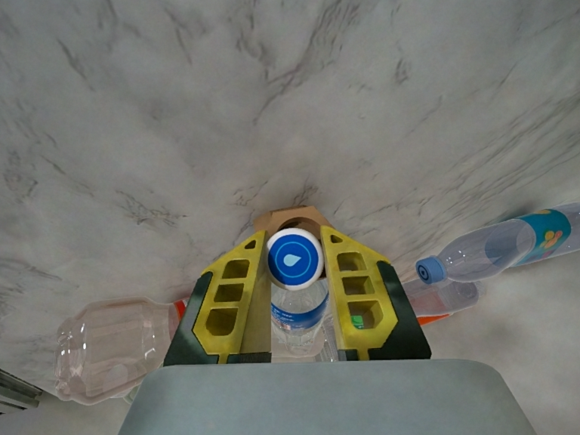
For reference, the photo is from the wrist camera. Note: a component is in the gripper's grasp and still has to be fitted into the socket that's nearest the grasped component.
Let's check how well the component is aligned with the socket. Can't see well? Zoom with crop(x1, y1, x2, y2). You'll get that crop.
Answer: crop(210, 200, 350, 340)
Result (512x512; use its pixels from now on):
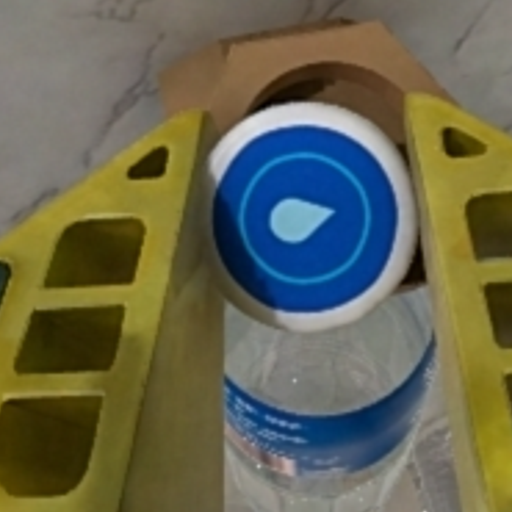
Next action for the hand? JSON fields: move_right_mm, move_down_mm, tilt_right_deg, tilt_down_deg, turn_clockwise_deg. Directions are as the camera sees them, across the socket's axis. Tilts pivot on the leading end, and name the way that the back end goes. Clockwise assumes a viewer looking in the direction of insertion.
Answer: {"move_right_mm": 5.1, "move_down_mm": -10.3, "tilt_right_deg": 8, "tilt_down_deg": -15, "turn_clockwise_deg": 0}
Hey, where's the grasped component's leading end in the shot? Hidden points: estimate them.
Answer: (310, 207)
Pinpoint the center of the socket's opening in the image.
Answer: (334, 155)
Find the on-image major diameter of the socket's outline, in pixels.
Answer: 201
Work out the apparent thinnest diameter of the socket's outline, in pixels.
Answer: 192
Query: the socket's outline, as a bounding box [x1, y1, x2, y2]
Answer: [235, 62, 432, 256]
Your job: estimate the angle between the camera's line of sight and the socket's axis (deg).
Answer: 15
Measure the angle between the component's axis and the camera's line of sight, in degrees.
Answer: 6
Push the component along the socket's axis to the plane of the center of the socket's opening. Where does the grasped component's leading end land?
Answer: (303, 218)
